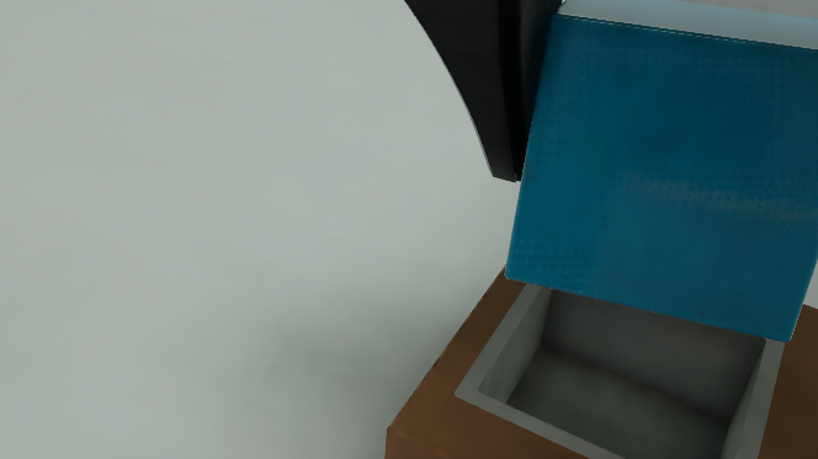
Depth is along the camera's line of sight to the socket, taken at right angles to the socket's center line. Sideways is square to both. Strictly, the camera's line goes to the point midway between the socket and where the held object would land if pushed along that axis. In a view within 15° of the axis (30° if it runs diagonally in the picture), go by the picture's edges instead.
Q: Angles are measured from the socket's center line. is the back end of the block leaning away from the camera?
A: yes

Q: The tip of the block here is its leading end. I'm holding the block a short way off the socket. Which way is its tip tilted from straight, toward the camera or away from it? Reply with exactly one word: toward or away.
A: toward

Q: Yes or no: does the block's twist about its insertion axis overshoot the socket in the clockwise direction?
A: No

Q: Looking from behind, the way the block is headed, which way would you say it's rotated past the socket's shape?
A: Counterclockwise.

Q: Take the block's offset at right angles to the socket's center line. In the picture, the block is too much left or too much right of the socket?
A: Too much left

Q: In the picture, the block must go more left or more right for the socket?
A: More right

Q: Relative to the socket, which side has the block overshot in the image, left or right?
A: Left

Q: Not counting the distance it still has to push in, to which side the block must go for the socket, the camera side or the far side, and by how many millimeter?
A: To the camera side, 0.8 mm.
